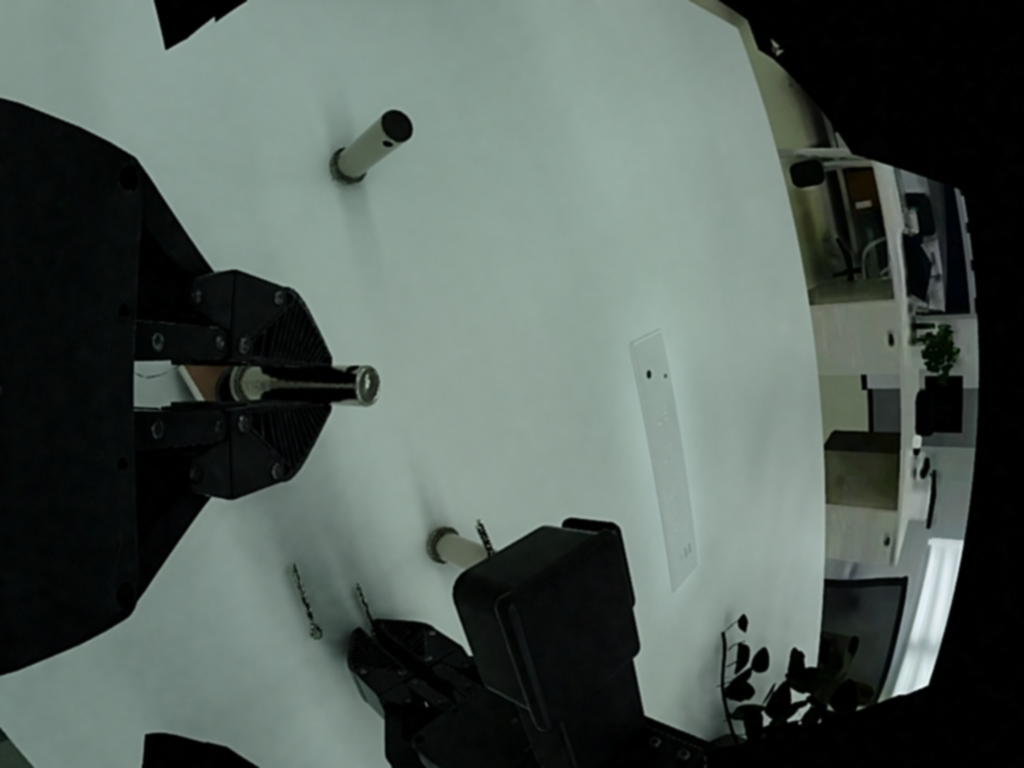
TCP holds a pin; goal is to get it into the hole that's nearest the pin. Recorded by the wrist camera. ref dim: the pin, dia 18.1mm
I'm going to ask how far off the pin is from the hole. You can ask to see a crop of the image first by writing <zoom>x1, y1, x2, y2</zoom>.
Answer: <zoom>120, 230, 380, 490</zoom>
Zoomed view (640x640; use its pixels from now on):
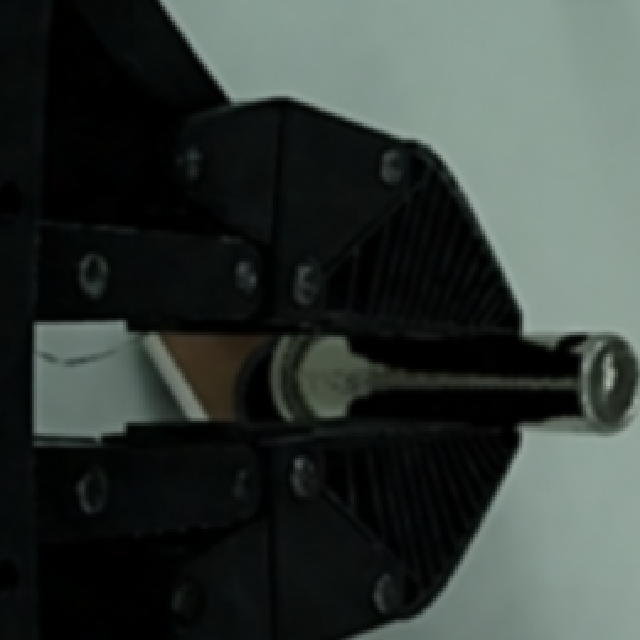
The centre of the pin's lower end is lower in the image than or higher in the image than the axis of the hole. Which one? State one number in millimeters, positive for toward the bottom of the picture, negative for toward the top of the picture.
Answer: -4.0
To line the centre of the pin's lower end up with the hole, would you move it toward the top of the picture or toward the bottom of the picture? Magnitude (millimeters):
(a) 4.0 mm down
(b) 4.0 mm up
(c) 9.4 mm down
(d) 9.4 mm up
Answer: a
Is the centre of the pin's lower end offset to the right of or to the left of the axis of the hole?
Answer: Left
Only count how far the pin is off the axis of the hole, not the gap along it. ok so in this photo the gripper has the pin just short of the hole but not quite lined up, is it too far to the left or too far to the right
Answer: too far to the left
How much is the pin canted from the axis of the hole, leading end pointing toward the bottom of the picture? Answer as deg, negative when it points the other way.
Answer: -1.2
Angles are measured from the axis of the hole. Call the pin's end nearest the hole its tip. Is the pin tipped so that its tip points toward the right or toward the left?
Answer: Its tip points toward the left.
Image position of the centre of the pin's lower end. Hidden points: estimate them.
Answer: (310, 376)
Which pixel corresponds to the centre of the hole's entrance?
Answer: (293, 398)
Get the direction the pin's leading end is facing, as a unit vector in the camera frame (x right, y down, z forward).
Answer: [-0.93, -0.02, 0.36]
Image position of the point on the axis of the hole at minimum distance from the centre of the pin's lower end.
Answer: (333, 400)
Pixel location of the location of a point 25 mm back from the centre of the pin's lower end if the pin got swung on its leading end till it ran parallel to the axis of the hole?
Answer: (343, 374)
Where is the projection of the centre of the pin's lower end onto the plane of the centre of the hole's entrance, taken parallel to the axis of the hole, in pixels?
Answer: (273, 377)
